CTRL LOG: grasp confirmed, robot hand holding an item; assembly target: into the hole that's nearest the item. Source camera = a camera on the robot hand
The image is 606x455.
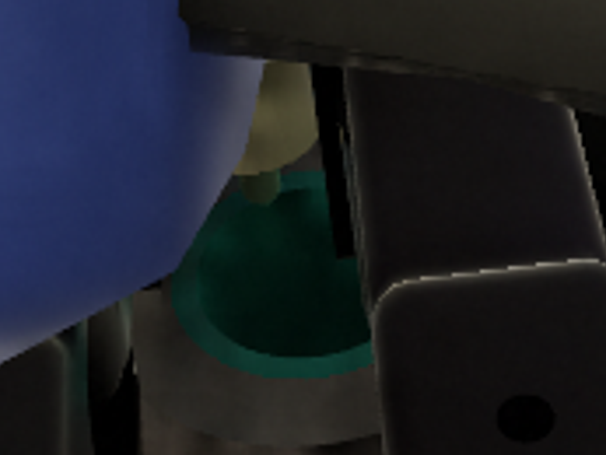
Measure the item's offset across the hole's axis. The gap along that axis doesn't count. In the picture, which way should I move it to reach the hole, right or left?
right
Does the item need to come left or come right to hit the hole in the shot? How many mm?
Right, 2.9 mm
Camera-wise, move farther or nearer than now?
Nearer
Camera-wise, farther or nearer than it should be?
Farther
